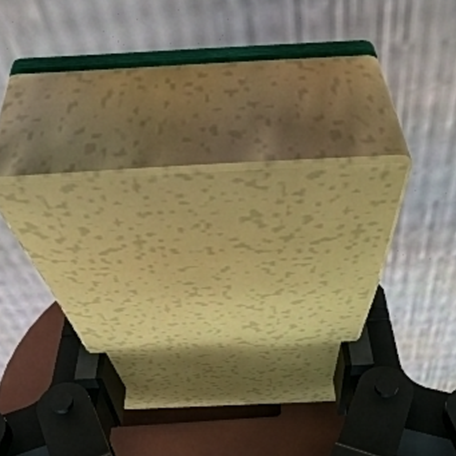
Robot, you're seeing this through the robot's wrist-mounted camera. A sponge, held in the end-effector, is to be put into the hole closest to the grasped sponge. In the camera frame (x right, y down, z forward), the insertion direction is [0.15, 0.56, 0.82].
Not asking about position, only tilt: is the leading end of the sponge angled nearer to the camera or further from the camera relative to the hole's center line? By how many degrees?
9° further
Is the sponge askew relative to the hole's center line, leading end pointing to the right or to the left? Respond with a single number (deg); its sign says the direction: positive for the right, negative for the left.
-2
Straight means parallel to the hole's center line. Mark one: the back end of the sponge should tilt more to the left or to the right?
left
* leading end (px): [230, 360]
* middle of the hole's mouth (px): [173, 379]
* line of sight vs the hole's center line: 35°
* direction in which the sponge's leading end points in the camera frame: [0.06, 0.44, 0.90]
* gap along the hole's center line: 5 mm
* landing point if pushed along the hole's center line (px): [232, 368]
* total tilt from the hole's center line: 10°
